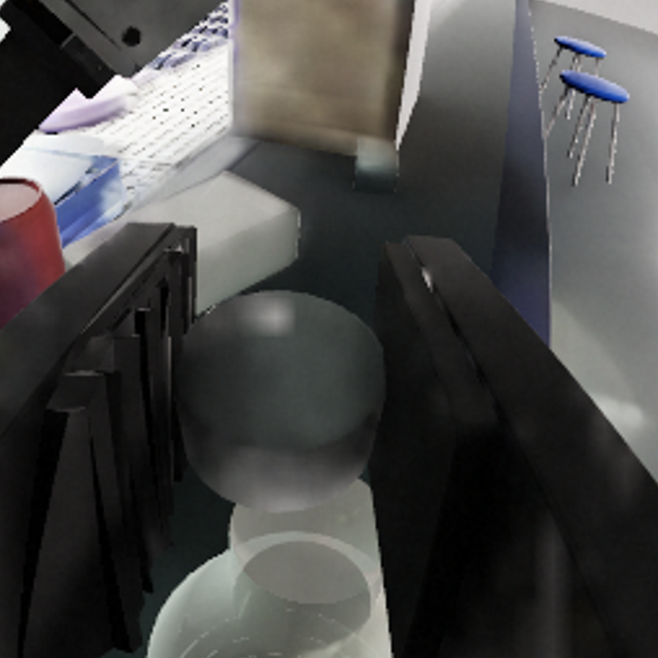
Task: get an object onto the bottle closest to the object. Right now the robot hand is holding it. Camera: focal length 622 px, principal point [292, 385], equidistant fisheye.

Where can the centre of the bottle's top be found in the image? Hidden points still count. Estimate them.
[313, 529]
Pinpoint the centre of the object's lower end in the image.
[278, 430]
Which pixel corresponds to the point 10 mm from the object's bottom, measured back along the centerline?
[279, 381]
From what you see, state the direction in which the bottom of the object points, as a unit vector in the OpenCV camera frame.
[-0.04, 0.63, 0.78]
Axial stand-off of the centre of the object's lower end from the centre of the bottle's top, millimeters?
8.6 mm
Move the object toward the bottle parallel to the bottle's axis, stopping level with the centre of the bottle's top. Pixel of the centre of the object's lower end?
[275, 470]
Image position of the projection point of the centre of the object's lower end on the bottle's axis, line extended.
[319, 491]
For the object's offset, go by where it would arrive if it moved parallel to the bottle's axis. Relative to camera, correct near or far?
Near
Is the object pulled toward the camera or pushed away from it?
pushed
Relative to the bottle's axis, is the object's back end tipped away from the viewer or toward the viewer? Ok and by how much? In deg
Toward, 7 degrees
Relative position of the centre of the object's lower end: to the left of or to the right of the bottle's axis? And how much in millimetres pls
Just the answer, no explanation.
Left, 5.9 mm
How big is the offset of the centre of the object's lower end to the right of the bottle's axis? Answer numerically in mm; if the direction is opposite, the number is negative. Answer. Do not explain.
-5.9
